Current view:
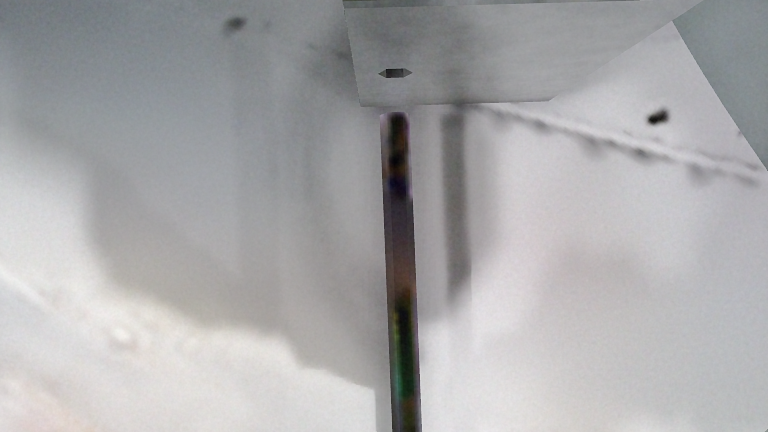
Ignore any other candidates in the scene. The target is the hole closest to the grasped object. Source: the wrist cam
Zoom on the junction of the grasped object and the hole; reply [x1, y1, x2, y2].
[200, 40, 500, 340]
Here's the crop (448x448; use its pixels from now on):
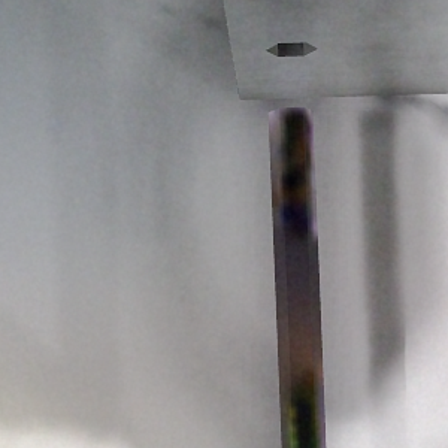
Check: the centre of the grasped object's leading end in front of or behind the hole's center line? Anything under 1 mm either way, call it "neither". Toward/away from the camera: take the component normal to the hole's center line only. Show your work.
Leading end at (290, 111), hole at (291, 49)
Gap along the axis ≈ 6.5 mm
Pushed straight in, it lands at (288, 57)
Its miss has a component of 7.7 px away from the viewer
Scale that way ≈ 2.37 px/mm
Offset = 7.7 / 2.37 = 3.2 mm
Answer: Behind
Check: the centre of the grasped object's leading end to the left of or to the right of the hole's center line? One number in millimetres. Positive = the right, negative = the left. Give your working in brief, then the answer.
Leading end at (290, 111), hole at (291, 49)
Gap along the axis ≈ 6.5 mm
Pushed straight in, it lands at (288, 57)
Its miss has a component of 3.3 px to the left
Scale that way ≈ 8.44 px/mm
Offset = 3.3 / 8.44 = 0.4 mm
Answer: -0.4
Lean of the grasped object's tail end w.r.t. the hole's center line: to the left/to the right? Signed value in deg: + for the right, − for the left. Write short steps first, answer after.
Leading end at (290, 111)
30 mm back along its center line: (300, 359)
If it were straight, that would be at (298, 359)
The difference has a component of 1.6 px to the right
At about 8.26 px/mm, that's 1.6 / 8.26 = 0.2 mm
Its tail end leans asin(0.2 / 30) = 0° that way
Answer: 0
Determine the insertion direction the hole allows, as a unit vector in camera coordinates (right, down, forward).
[-0.03, -1.00, -0.01]
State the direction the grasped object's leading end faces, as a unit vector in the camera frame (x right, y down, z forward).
[-0.04, -1.00, 0.00]
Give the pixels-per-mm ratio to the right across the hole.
8.6
